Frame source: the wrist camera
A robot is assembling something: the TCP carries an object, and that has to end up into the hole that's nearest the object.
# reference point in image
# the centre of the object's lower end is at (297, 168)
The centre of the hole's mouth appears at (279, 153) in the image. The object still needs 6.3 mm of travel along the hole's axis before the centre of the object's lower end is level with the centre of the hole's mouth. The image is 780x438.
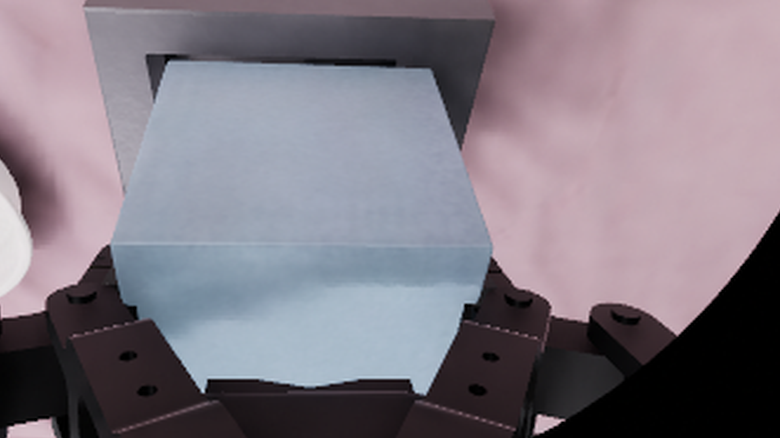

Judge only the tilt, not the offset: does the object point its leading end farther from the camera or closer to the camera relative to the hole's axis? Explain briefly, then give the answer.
Leading end at (297, 168)
50 mm back along its center line: (298, 299)
If it were straight, that would be at (298, 317)
The difference has a component of 16.2 px closer to the camera
At about 2.34 px/mm, that's 16.2 / 2.34 = 6.9 mm
Its back end leans asin(6.9 / 50) = 8° that way, so its leading end points farther from the camera
So: Farther
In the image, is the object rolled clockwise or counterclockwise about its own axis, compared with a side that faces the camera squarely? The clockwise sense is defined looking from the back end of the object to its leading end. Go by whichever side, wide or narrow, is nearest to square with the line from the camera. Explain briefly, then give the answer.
Across its leading end, its midline runs from (176, 166) to (413, 171)
Square to the camera, that would run from (177, 170) to (414, 166)
So it's rolled about 3° clockwise
So: Clockwise
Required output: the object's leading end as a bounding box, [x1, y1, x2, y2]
[168, 58, 431, 256]
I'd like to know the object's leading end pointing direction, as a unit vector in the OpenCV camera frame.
[-0.06, -0.56, 0.83]
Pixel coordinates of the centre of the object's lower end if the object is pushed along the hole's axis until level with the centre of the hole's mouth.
(297, 153)
